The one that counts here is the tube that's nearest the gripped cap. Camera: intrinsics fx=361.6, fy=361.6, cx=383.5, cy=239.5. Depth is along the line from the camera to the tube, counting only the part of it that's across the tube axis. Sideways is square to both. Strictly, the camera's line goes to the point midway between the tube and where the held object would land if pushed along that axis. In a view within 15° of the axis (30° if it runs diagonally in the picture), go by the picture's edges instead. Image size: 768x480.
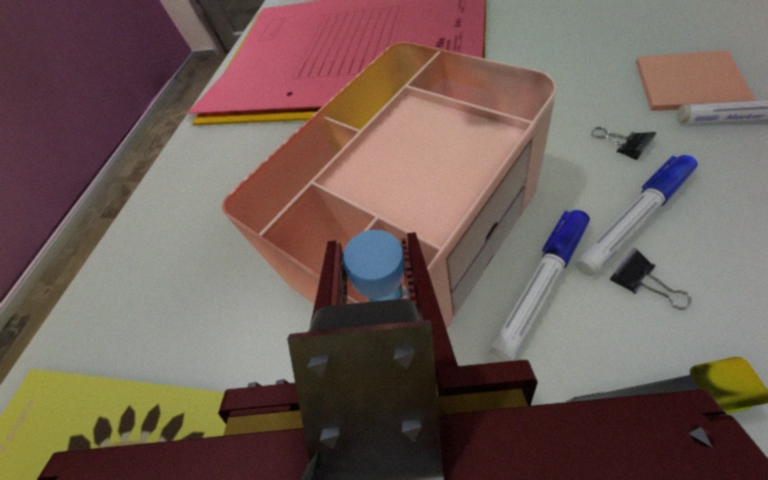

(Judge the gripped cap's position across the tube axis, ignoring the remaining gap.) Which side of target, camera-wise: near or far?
Near.
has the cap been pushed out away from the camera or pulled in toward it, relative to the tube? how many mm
pulled in toward the camera, 3 mm
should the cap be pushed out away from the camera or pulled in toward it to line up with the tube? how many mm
pushed out away from the camera, 3 mm
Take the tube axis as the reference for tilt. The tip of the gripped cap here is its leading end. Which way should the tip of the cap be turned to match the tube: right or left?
Right
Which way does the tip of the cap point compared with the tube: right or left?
Left
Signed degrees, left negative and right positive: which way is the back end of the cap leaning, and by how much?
+7°
